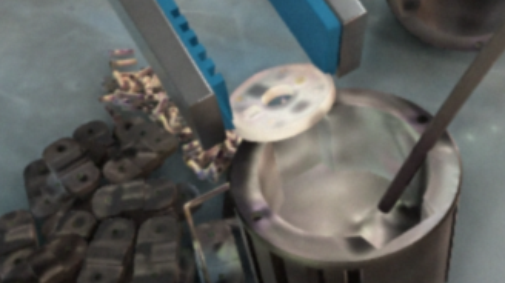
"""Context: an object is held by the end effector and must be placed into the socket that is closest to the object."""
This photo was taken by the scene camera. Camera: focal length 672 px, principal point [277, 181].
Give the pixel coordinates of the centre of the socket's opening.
[342, 165]

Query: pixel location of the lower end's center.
[281, 104]

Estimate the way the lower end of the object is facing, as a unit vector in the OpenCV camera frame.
[0.30, 0.71, 0.64]

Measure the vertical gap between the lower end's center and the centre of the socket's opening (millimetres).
5.1 mm

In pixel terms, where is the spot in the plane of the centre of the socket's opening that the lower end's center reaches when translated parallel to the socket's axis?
[283, 120]

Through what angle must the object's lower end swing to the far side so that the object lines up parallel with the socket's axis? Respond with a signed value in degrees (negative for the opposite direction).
+9.0

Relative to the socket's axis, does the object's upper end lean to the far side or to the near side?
far side

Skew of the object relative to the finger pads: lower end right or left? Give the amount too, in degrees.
Unclear from this view: probably between 7.0 deg left and 24.0 deg right. I'd look again from closer, or from another side.

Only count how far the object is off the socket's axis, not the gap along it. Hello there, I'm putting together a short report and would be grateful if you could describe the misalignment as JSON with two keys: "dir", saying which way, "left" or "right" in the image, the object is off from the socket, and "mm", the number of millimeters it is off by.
{"dir": "left", "mm": 12.0}

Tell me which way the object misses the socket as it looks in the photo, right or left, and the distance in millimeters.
Left, 12.0 millimeters

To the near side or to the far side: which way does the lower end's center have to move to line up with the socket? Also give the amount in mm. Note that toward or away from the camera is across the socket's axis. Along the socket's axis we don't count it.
near side, 16.2 mm

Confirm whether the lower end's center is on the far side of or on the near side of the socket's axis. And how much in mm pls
far side, 16.2 mm

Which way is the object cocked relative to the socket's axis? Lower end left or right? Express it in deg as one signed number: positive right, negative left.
+9.6

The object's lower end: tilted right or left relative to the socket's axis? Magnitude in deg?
right, 9.6 deg

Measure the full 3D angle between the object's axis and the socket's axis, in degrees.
13.1 deg
